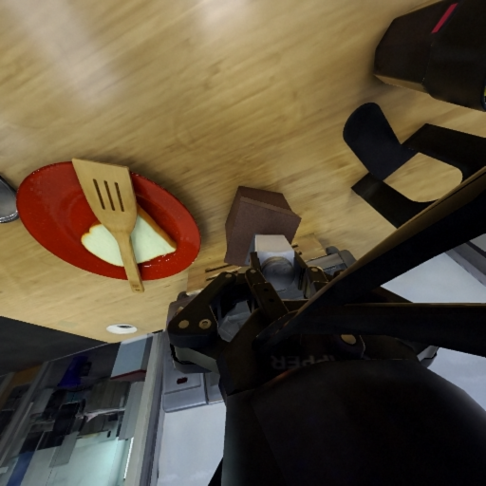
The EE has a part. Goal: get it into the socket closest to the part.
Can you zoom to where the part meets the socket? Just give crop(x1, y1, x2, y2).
crop(210, 180, 310, 280)
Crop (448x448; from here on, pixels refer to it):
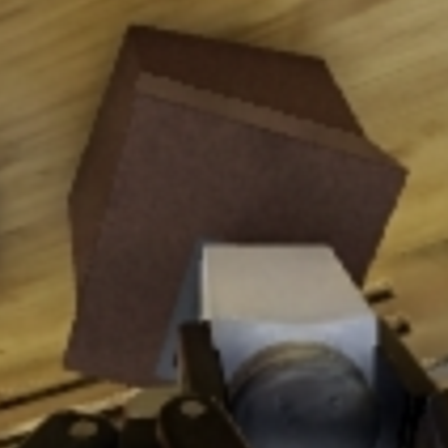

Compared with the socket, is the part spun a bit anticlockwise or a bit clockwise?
anticlockwise

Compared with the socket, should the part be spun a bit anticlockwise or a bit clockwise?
clockwise

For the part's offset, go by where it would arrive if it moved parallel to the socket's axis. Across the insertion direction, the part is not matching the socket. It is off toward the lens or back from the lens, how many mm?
Toward the lens, 15 mm.

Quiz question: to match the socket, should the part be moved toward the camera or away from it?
Away from it
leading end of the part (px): (262, 305)
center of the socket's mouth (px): (249, 328)
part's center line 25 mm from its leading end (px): (274, 342)
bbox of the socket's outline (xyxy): [170, 252, 330, 398]
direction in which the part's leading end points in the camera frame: [0.02, -0.34, 0.94]

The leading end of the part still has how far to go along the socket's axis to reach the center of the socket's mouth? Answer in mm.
Can't tell exactly at this size: probably 1 to 26 mm. A closer look would settle it.
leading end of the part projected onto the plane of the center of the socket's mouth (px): (254, 279)
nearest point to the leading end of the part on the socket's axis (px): (256, 357)
